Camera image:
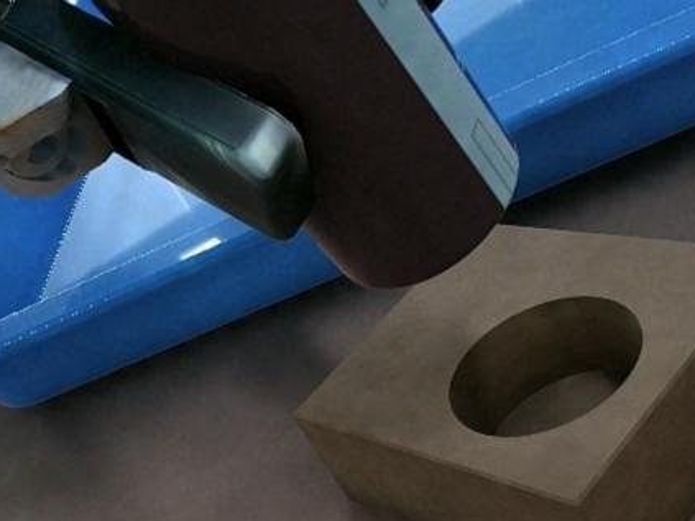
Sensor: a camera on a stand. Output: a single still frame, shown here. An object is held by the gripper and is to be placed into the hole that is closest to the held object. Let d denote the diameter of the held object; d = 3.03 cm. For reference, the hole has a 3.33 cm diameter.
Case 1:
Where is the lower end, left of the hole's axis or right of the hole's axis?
Left
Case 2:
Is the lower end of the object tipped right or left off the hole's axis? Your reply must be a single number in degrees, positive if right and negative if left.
9
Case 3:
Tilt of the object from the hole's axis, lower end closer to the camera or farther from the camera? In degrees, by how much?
Farther, 11 degrees
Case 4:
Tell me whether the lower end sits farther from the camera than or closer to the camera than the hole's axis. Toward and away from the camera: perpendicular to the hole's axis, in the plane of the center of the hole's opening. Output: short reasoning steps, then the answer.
Lower end at x=426, y=205, hole at x=542, y=363
Gap along the axis ≈ 35.9 mm
Pushed straight in, it lands at x=515, y=386
Its miss has a component of 8.5 px closer to the camera
Scale that way ≈ 3.64 px/mm
Offset = 8.5 / 3.64 = 2.3 mm
So: Closer
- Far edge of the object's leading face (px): x=397, y=150
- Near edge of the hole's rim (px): x=572, y=421
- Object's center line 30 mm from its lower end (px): x=305, y=51
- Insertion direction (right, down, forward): [0.43, 0.67, 0.61]
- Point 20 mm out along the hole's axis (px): x=497, y=267
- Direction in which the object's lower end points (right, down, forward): [0.52, 0.46, 0.72]
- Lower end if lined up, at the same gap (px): x=457, y=181
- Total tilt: 15 degrees
